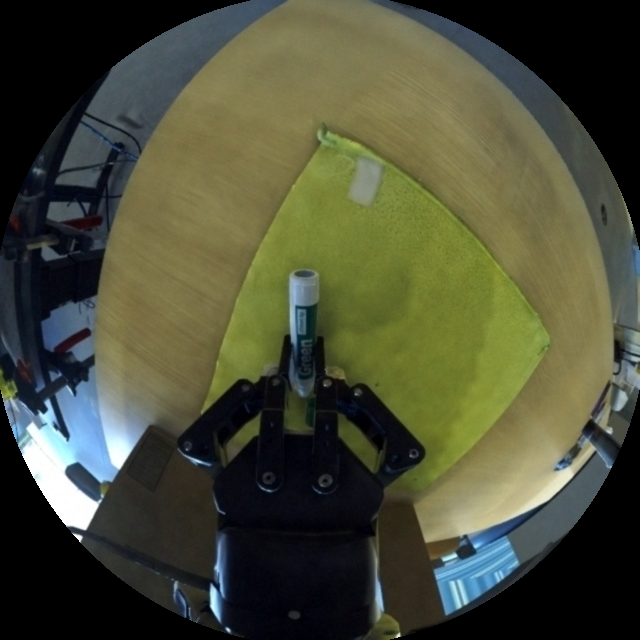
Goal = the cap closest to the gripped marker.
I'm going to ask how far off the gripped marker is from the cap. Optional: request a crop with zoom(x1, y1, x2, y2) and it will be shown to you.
zoom(260, 320, 360, 420)
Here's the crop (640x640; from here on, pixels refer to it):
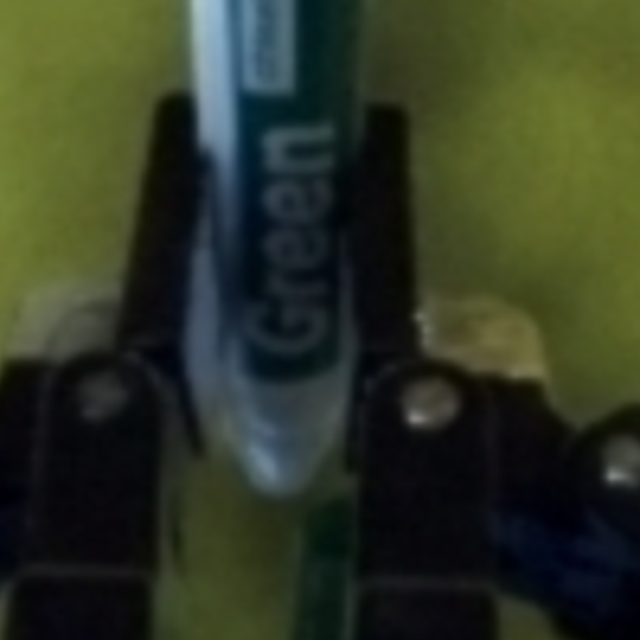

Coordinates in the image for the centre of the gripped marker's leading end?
[280, 473]

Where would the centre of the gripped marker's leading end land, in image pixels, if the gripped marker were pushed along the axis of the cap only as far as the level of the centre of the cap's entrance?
[281, 521]

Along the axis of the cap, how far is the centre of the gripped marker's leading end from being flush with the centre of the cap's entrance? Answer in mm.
8.7 mm

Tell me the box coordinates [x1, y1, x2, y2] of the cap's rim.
[301, 497, 408, 564]

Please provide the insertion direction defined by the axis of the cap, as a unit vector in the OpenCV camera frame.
[-0.03, 0.95, 0.32]

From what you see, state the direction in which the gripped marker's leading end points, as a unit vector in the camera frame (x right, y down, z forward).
[-0.04, 0.85, 0.53]

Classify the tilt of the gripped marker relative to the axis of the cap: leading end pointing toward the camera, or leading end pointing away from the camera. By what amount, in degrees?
Away, 12.9°

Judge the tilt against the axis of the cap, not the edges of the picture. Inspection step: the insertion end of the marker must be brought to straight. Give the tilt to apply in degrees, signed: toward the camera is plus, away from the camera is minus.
12.9°

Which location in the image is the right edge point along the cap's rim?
[409, 530]

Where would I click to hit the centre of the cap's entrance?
[355, 530]
